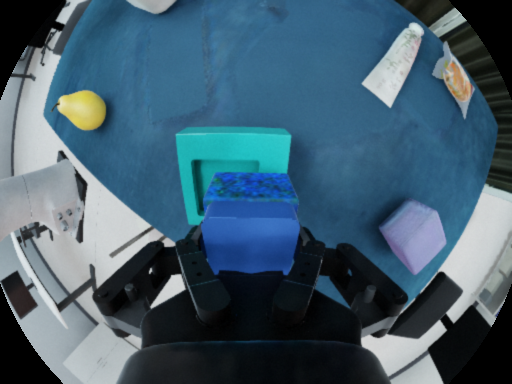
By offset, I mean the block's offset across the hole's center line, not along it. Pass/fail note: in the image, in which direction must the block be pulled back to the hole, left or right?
Left
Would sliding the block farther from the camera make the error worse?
Yes
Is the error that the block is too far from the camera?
Yes
